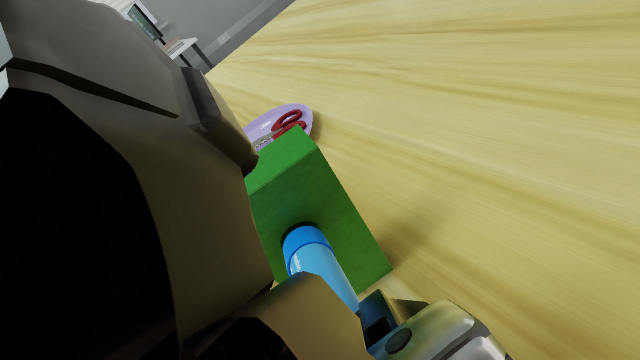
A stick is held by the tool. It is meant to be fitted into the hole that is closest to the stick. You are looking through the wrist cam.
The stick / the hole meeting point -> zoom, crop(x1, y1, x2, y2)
crop(240, 190, 360, 310)
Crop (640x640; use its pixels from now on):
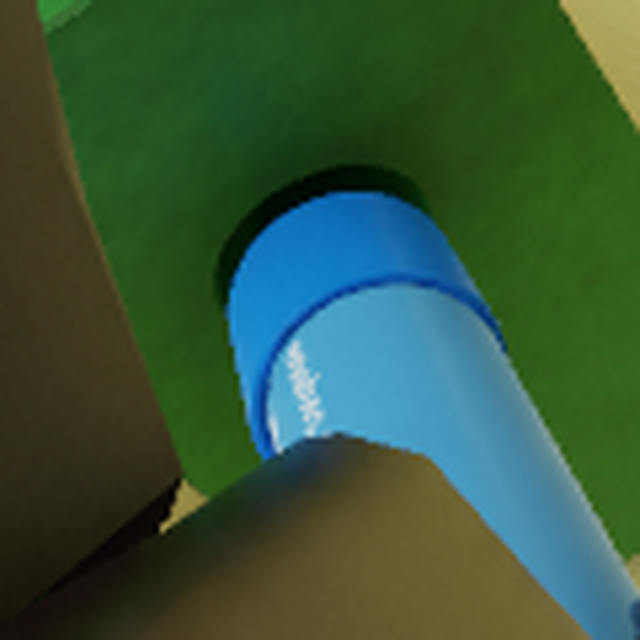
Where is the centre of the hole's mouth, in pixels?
(327, 257)
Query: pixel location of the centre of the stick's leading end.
(344, 297)
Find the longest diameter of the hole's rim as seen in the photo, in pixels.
234 px
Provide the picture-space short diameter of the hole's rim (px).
158 px
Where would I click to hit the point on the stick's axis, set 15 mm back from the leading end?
(371, 365)
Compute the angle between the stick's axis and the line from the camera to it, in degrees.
30°
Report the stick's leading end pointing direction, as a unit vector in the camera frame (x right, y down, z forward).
[-0.24, -0.25, 0.94]
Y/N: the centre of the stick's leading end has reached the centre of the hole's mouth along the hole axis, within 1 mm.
No
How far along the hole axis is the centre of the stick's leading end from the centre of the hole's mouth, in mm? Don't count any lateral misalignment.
12.2 mm
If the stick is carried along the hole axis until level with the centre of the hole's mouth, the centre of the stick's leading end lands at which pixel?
(310, 227)
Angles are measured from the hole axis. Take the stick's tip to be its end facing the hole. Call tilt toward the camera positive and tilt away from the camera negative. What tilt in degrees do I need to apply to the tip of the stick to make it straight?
+18°
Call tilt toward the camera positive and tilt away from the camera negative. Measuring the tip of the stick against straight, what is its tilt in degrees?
-18°
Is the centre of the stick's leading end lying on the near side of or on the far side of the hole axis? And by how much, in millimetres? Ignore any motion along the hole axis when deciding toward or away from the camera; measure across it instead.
Near side, 5.8 mm
